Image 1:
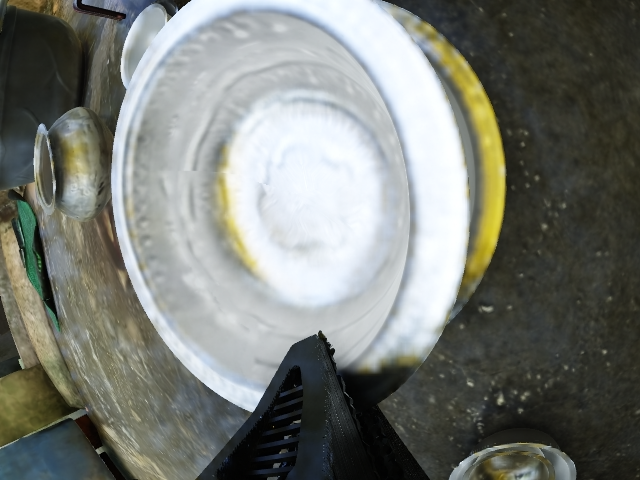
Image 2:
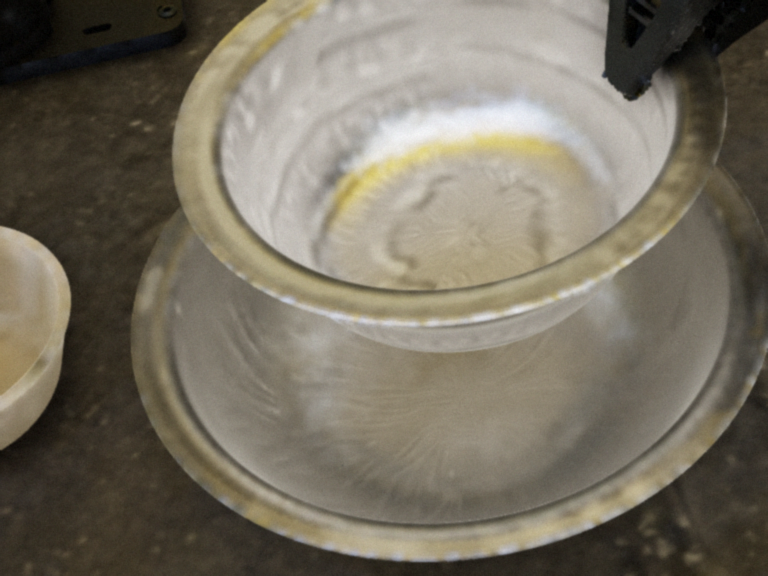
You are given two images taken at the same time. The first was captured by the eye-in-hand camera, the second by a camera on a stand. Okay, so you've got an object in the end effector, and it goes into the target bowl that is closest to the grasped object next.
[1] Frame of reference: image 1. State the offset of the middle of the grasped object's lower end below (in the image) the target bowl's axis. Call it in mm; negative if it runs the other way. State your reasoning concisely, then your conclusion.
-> Leading end at (304, 195), target bowl at (291, 182)
Gap along the axis ≈ 8.2 mm
Pushed straight in, it lands at (312, 194)
Its miss has a component of 13.8 px down in the image
Scale that way ≈ 1.83 px/mm
Offset = 13.8 / 1.83 = 7.5 mm
=> 7.5
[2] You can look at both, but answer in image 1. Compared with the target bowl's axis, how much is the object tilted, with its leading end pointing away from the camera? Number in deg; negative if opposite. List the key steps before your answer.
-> If it were straight, the object would be seen about 33° from end-on
It's seen about 34° from end-on
Its tail end leans 34 - 33 = 1° farther from the camera, so its leading end points closer to the camera
=> -1
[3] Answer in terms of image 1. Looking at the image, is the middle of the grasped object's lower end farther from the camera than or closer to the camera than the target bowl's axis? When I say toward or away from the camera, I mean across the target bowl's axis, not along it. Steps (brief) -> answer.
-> Image 1: leading end at (304, 195), target bowl at (291, 182)
Image 2: leading end at (464, 237), target bowl at (442, 280)
Let g be the gap along the axis, d the offset away from image 1's camera, and s the offset downward in image 1
s ≈ 7.6 mm
In image 1 it looks -6.2 mm out along the axis: 0.57 g + 0.82 d - 0.03 s = -6.2
In image 2 it looks 13.7 mm out along the axis: 0.67 g - 0.73 d - 0.15 s = 13.7
Solving: g = 8.1 mm, d = -12.9 mm
=> closer
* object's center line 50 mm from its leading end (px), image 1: (233, 205)
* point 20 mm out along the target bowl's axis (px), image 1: (268, 184)
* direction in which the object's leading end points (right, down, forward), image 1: [0.51, -0.18, 0.84]
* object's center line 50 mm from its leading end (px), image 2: (448, 135)
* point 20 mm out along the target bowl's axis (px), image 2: (435, 241)
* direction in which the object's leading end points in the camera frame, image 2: [0.15, 0.64, 0.76]
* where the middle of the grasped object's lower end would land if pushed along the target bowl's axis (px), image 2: (466, 253)
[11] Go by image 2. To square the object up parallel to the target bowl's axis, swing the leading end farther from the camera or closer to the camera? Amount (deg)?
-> closer, 1°
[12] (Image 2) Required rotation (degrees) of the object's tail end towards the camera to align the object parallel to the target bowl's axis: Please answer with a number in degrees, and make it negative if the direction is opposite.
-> -1
